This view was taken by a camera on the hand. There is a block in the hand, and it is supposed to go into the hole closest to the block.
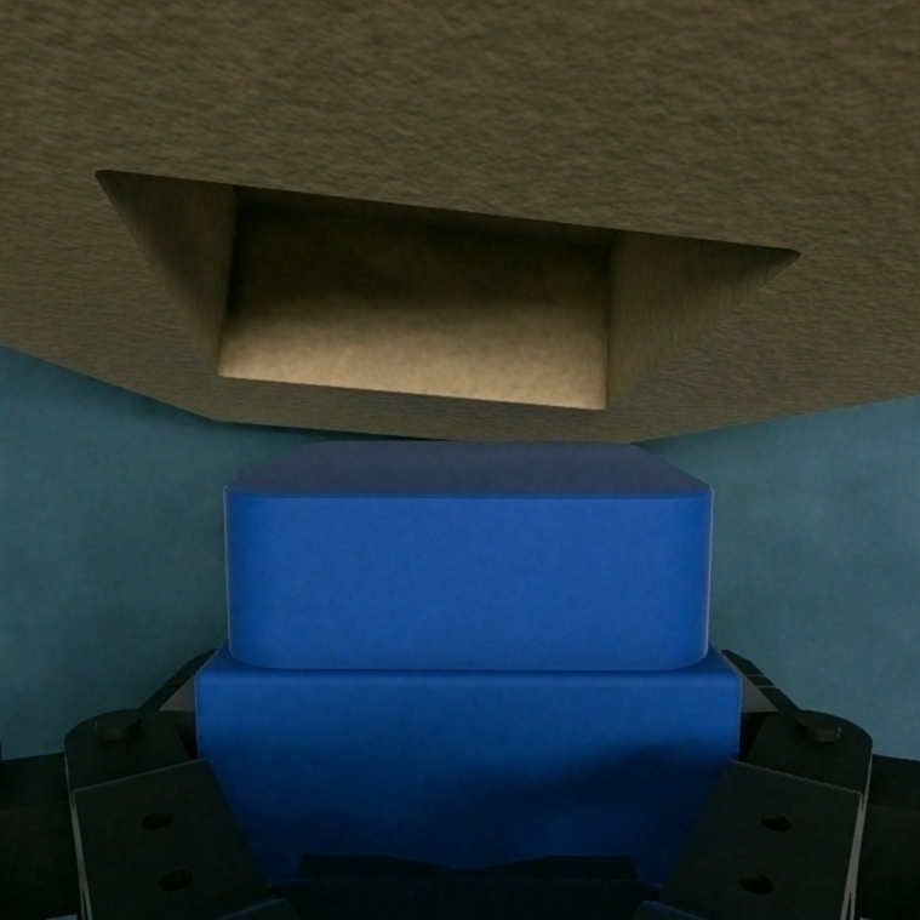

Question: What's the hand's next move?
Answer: Swing the block's tail end 4° left and 18° toward the camera, pivoting on its leading end. Twist it 8° clockwise, as seen from its tail end. Move the block 5.8 mm left and 17.4 mm toward the camera. Then push it straight in.

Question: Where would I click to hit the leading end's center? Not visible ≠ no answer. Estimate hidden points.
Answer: (468,461)

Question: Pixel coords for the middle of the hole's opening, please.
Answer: (434,330)

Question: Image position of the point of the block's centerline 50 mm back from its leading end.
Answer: (468,779)

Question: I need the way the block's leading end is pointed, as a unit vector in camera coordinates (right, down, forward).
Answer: [0.00, -0.99, -0.12]

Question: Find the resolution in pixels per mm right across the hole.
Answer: 7.7

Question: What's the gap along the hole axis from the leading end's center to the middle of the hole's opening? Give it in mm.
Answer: 13.8 mm

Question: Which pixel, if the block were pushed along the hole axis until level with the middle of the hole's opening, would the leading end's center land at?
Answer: (473,371)

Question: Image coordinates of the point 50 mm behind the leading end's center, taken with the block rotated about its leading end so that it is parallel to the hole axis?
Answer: (448,820)
